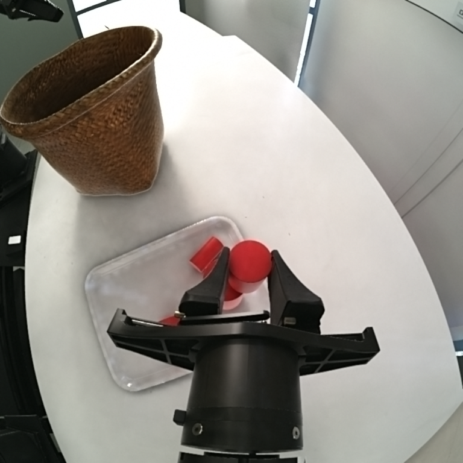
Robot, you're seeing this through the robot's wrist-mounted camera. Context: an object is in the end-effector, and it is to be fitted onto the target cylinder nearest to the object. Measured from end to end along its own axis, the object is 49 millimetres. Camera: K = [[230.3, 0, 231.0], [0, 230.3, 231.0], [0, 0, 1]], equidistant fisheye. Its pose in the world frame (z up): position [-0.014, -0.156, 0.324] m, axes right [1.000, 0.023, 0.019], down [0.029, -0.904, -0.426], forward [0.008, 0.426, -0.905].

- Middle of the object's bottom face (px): (245, 275)
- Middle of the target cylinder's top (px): (225, 278)
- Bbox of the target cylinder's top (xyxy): [202, 257, 248, 301]
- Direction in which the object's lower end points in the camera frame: [-0.02, 0.42, 0.91]

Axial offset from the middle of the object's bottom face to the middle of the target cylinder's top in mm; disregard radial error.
Unclear from nearly end-on: roughly 0 to 23 mm. A look from the side would settle it.
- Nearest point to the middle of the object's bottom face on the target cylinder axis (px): (225, 277)
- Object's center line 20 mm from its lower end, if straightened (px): (247, 270)
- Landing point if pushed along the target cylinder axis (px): (245, 277)

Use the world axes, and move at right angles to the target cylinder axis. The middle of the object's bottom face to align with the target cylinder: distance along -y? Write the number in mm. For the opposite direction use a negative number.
2.3

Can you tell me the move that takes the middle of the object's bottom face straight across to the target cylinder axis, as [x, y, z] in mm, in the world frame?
[-19.5, -2.3, 0.0]

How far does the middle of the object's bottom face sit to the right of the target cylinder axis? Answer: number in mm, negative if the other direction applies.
19.5

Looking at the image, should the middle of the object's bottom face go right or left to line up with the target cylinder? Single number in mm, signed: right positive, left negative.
-19.5

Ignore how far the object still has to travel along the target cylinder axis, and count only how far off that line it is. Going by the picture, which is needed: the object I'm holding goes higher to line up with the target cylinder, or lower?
lower

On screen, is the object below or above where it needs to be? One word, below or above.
above

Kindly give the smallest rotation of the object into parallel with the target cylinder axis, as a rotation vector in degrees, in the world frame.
[0, 0, 0]

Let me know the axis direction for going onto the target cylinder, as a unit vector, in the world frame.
[0.00, 0.00, -1.00]
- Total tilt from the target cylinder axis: 0°
